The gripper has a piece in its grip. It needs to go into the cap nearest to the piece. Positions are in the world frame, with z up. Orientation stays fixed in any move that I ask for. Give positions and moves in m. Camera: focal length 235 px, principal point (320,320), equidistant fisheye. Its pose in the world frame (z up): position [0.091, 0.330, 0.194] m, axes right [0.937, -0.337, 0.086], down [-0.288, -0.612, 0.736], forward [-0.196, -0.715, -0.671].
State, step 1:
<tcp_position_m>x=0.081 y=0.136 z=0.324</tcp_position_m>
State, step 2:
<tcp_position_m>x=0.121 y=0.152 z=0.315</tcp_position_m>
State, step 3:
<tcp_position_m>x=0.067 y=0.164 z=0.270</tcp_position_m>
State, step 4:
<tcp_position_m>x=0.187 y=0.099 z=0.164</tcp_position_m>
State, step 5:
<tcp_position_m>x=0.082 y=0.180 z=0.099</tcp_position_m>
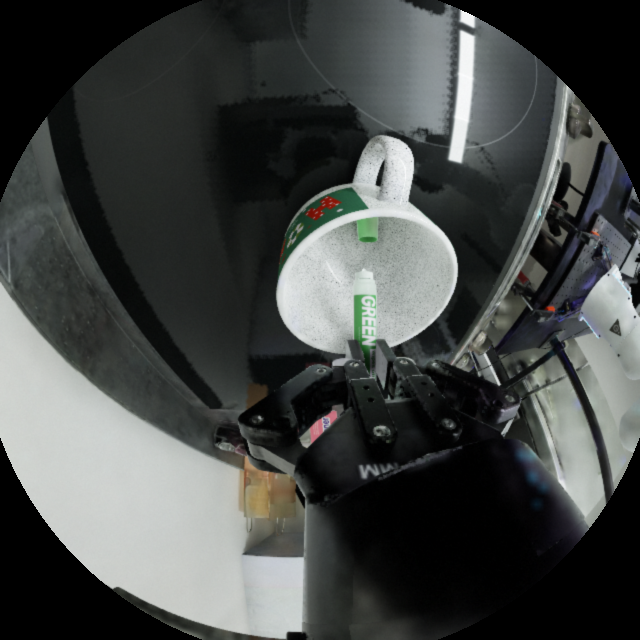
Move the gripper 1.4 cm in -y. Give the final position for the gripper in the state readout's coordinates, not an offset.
x=0.082 y=0.166 z=0.099
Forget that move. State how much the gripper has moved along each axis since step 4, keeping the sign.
x=-0.105 y=0.081 z=-0.065
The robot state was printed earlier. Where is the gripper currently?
x=0.082 y=0.180 z=0.099
